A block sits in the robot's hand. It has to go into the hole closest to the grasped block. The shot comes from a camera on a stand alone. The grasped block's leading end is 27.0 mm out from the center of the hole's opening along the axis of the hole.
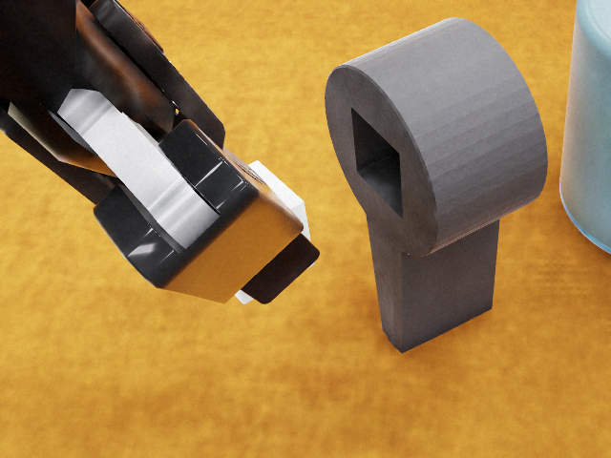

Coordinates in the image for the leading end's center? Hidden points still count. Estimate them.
(286, 212)
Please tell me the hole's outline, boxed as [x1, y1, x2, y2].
[350, 106, 403, 220]
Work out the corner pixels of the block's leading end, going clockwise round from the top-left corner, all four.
(257, 159), (304, 200), (315, 265), (270, 222)
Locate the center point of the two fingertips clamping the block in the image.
(265, 242)
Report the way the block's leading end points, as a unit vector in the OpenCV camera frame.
[0.82, -0.46, 0.34]
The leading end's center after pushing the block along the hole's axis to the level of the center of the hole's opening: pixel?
(367, 174)
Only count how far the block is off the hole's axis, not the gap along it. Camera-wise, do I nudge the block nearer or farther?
nearer
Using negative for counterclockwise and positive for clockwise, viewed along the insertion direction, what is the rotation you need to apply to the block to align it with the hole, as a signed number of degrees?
+3°
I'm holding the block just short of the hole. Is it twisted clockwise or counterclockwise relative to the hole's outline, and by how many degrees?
Counterclockwise, 3 degrees.
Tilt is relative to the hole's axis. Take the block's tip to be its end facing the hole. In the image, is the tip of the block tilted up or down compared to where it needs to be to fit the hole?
up
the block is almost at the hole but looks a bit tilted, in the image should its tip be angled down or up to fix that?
its tip should be angled down.
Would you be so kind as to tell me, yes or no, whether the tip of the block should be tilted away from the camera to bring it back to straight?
No
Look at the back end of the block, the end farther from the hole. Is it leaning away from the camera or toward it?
Toward it
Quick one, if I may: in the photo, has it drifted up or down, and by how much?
Down, 1.7 mm
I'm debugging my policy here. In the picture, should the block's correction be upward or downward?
Upward
